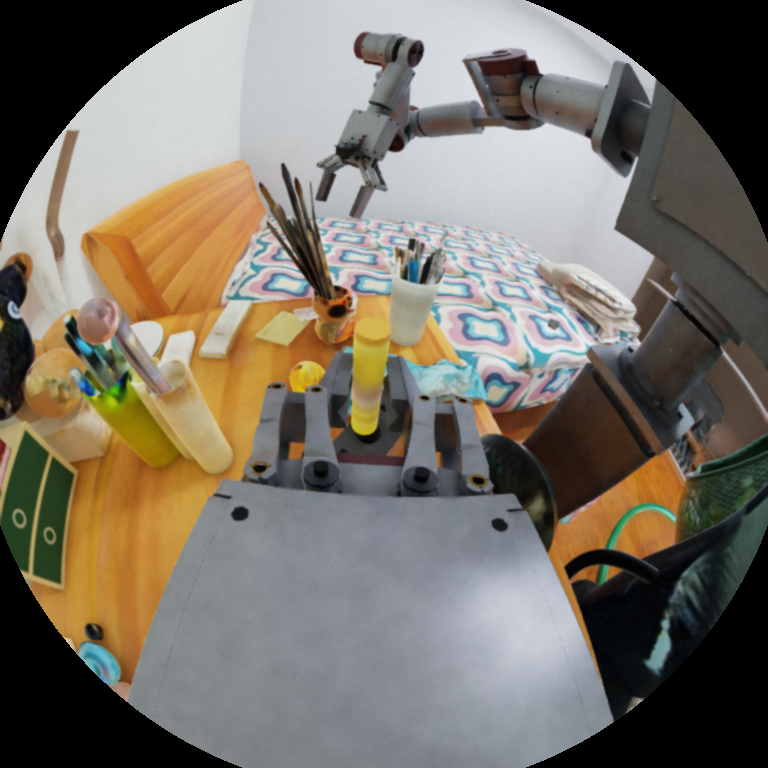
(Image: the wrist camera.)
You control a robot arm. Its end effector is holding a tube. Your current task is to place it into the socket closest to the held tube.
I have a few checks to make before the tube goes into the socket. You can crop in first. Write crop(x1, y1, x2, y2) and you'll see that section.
crop(310, 350, 430, 470)
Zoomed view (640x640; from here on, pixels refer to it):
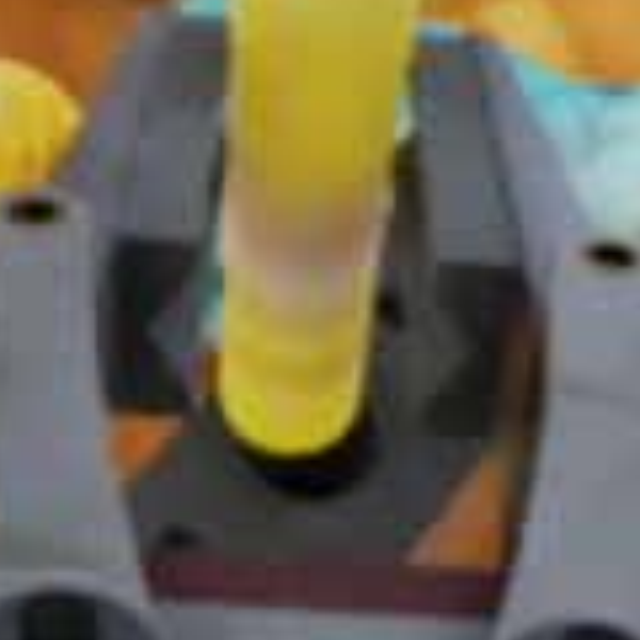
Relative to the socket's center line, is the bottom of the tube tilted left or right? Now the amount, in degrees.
1° right
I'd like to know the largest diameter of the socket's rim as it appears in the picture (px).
138
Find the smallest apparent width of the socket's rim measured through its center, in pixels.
114
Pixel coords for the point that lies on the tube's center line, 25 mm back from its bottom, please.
(297, 305)
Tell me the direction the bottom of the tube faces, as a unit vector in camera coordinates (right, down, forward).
[-0.10, 0.66, 0.74]
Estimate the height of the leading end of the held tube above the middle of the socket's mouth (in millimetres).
7.9
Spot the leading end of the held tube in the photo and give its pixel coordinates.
(289, 397)
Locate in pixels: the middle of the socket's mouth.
(310, 440)
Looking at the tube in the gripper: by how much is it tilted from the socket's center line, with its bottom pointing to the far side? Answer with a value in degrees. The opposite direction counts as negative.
+1
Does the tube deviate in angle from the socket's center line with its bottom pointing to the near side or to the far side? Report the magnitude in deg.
1° to the far side
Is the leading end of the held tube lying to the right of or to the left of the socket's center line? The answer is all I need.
Left
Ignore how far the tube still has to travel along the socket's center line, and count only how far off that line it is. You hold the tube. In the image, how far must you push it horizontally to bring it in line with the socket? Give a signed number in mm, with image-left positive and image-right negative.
-4.3 mm
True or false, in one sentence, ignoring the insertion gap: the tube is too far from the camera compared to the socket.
True, it is too far from the camera.
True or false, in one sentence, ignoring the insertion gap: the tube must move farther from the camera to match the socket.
False, it must not move farther from the camera.
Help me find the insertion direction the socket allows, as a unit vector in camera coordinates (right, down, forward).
[-0.13, 0.67, 0.73]
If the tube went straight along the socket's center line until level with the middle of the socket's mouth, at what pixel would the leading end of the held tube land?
(286, 423)
